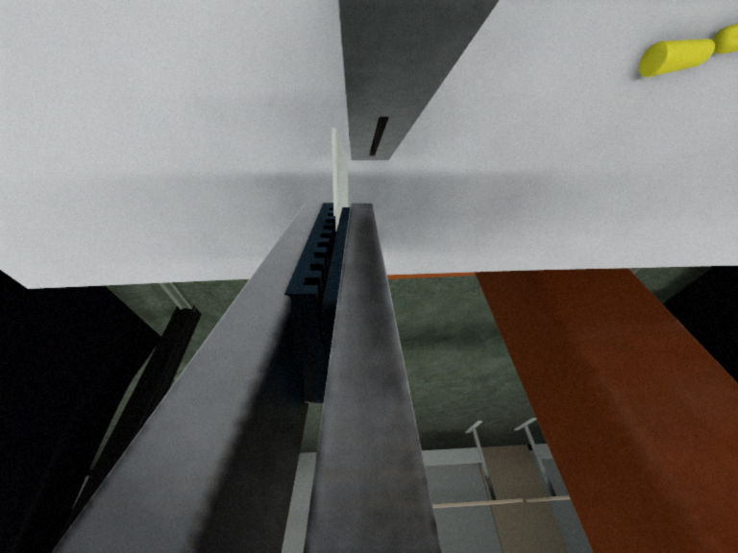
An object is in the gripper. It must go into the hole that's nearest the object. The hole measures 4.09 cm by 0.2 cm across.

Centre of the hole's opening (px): (376, 141)
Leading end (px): (341, 147)
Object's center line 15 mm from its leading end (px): (342, 202)
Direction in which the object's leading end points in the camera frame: [0.01, -0.96, -0.26]
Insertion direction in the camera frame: [-0.01, -0.97, -0.24]
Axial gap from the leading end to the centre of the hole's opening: 0.9 mm
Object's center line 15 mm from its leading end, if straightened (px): (343, 202)
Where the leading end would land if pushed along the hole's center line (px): (341, 143)
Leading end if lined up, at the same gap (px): (376, 145)
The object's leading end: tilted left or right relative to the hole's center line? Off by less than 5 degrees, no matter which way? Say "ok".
ok
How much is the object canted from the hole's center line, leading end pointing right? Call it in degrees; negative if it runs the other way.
1
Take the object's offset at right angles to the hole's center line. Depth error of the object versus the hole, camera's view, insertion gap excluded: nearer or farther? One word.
farther
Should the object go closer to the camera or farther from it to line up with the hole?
Closer
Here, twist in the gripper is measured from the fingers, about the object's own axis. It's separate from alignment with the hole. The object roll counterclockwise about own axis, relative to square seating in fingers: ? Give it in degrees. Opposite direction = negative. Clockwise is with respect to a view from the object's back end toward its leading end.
0
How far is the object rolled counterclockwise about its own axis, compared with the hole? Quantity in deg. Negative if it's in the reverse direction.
2
